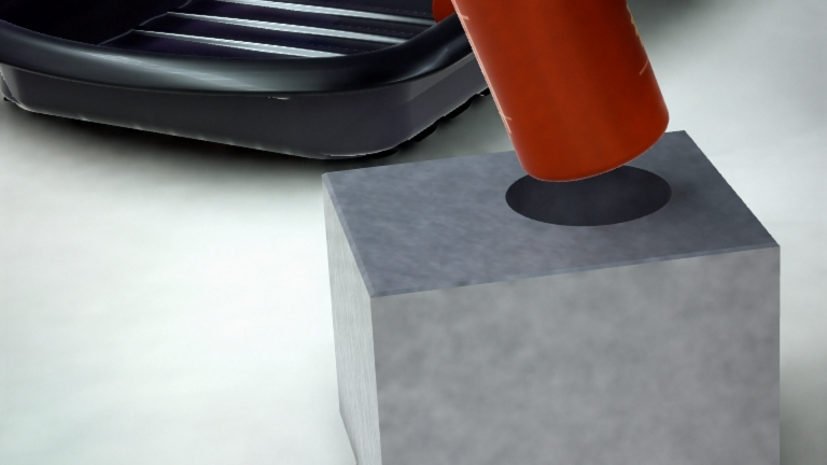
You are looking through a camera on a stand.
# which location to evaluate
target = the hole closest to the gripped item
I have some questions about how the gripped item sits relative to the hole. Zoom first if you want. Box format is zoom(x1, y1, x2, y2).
zoom(440, 0, 780, 340)
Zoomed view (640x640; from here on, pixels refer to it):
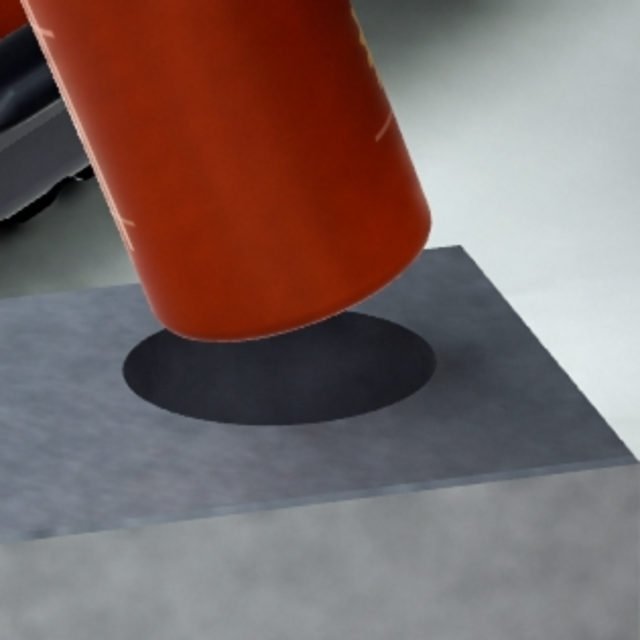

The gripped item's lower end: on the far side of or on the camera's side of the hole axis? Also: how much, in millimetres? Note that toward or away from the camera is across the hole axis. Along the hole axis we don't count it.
Camera's side, 1 mm

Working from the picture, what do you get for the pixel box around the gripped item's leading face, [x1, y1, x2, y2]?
[163, 204, 436, 353]

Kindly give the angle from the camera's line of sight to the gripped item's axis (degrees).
67 deg

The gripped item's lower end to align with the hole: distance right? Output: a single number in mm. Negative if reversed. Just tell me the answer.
-2

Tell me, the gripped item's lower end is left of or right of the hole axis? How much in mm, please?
Right, 2 mm

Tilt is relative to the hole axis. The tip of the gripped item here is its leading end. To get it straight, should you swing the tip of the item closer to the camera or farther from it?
closer

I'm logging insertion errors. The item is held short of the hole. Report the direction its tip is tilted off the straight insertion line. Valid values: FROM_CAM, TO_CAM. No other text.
FROM_CAM

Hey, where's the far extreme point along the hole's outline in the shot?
[277, 306]

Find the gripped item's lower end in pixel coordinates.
[299, 277]

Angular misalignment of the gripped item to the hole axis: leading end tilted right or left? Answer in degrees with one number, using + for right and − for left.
18

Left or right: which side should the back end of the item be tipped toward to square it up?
Right

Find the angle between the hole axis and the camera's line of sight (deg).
68 deg

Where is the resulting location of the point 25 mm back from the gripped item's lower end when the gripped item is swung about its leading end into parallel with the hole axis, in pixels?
[292, 28]

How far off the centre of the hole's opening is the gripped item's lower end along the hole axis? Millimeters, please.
9 mm

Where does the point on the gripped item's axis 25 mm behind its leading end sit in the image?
[208, 48]
